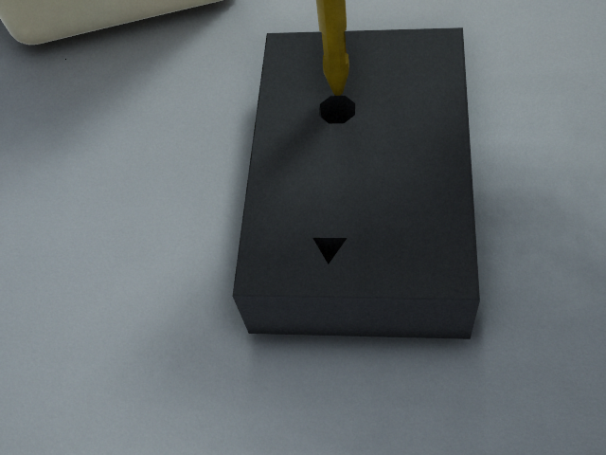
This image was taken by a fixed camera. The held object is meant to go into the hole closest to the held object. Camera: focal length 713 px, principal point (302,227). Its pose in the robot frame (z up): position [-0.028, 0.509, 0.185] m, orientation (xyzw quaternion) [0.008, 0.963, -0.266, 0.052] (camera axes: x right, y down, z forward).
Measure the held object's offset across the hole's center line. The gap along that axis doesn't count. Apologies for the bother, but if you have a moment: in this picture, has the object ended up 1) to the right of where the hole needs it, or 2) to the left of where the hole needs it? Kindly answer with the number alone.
1
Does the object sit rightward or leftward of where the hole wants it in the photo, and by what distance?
Rightward, 0.8 mm
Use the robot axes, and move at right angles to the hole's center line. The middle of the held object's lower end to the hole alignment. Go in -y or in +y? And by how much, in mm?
+y, 4.7 mm
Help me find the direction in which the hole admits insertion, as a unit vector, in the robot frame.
[0.00, 0.00, -1.00]
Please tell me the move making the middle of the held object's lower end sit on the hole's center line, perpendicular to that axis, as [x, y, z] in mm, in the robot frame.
[0.5, 4.7, 0.0]
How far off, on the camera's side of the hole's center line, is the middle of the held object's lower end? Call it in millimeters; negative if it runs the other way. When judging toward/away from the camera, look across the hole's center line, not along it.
-4.6
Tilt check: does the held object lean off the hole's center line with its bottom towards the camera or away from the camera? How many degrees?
away, 1°
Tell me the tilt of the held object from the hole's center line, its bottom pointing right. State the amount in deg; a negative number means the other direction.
0
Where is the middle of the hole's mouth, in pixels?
(337,109)
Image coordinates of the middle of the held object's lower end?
(338,92)
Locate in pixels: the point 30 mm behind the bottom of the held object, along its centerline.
(332,14)
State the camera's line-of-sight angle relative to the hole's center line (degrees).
40°
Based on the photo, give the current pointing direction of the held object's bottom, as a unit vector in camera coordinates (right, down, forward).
[0.10, 0.50, 0.86]
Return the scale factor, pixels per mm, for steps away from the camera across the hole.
2.7
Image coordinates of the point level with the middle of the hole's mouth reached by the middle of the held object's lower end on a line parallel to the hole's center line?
(338,97)
